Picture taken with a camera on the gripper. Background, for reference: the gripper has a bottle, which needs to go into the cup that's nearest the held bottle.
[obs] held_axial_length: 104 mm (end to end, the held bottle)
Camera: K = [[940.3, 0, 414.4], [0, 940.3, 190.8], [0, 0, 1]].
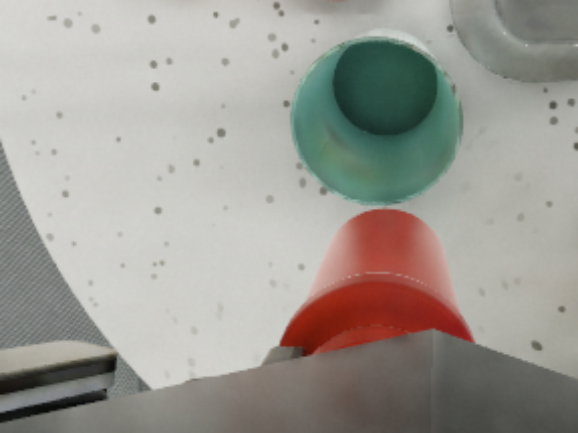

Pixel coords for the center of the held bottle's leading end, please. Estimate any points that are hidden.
(385, 266)

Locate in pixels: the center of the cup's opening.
(376, 123)

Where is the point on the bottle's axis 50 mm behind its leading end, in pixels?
(380, 335)

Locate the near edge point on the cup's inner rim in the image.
(388, 41)

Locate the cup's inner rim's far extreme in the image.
(365, 201)

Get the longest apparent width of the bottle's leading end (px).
122 px

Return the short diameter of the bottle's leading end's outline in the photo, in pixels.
116 px

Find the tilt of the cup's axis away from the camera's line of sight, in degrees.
12.2°

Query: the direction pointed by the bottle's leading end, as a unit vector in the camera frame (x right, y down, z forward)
[-0.01, -0.20, 0.98]

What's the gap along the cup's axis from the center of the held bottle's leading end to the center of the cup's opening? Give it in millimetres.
Unclear when looking along the axis: roughly 9 to 36 mm. A side view would help.

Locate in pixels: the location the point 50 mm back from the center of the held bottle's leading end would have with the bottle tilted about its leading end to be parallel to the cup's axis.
(376, 352)

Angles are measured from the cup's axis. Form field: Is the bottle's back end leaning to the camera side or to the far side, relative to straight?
The back end leans 4.4° to the camera side.

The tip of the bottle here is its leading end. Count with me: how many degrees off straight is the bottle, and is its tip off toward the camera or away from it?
4.4 degrees, away from the camera.

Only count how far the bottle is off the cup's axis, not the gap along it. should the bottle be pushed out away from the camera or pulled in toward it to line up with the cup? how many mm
pulled in toward the camera, 30 mm

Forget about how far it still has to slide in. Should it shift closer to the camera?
Yes
